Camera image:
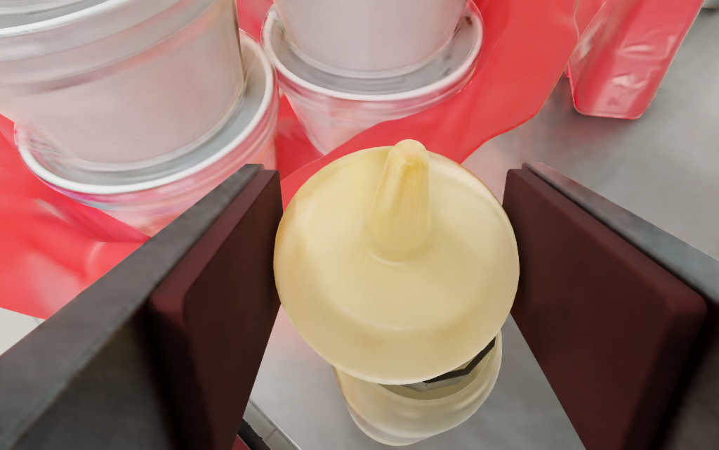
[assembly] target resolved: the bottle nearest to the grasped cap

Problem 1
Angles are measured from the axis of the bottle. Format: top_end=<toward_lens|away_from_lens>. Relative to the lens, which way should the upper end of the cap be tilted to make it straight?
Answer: top_end=away_from_lens

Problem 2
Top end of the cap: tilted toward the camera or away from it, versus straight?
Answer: Toward

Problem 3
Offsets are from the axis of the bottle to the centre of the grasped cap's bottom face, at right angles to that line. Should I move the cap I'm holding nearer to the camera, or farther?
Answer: I should move it farther.

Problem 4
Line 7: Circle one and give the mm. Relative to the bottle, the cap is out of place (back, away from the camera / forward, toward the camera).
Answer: Forward, toward the camera, 3.2 mm

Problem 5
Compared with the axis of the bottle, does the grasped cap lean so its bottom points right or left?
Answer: left

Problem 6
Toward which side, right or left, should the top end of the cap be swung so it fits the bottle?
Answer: left

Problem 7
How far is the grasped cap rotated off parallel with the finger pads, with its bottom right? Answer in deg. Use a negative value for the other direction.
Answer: 1
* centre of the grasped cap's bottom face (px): [391, 271]
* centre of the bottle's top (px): [425, 304]
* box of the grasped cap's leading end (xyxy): [286, 180, 498, 385]
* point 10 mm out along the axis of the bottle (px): [430, 289]
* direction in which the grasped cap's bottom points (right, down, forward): [0.03, 0.41, 0.91]
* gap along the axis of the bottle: 21.9 mm
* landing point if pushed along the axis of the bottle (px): [387, 307]
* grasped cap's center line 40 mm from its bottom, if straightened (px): [406, 124]
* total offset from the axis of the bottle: 9.4 mm
